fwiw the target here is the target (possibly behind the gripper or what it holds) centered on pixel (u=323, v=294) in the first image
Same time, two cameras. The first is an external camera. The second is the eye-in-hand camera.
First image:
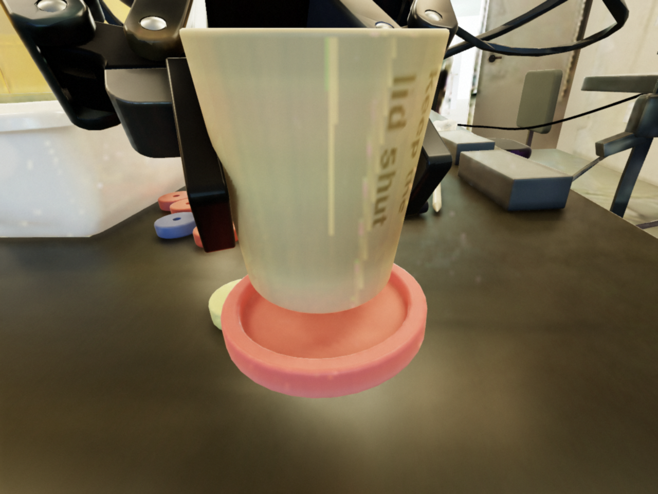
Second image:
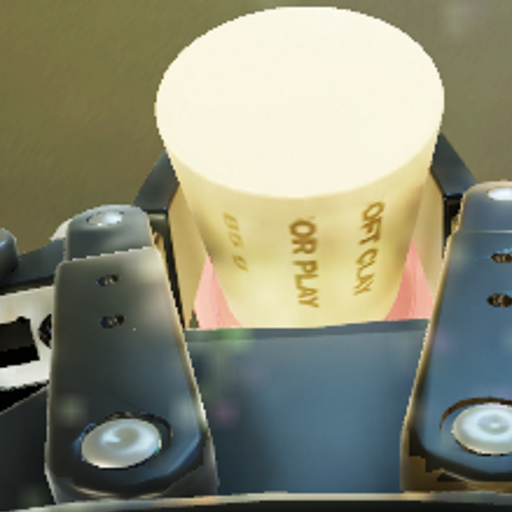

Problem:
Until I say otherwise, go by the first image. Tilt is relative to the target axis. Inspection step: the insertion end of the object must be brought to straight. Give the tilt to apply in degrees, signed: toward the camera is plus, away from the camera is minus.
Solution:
7°

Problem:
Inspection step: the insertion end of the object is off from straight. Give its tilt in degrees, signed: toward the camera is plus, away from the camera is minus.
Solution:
-7°

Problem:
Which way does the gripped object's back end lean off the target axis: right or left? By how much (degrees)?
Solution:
Right, 3 degrees

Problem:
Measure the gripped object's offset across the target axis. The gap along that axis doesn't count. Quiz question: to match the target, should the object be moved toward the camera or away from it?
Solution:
Toward it

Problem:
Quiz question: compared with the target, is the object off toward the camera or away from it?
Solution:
Away from it
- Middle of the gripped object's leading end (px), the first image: [320, 264]
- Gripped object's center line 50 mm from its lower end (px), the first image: [316, 43]
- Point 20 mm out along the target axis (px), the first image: [318, 226]
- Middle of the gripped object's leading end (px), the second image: [311, 275]
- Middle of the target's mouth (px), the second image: [313, 282]
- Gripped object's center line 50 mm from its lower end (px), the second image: [299, 98]
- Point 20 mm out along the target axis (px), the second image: [311, 237]
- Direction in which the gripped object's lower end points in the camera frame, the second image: [0.09, 0.62, 0.78]
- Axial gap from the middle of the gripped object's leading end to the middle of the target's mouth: 8.0 mm
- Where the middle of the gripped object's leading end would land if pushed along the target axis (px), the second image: [311, 292]
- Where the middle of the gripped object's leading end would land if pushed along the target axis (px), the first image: [321, 289]
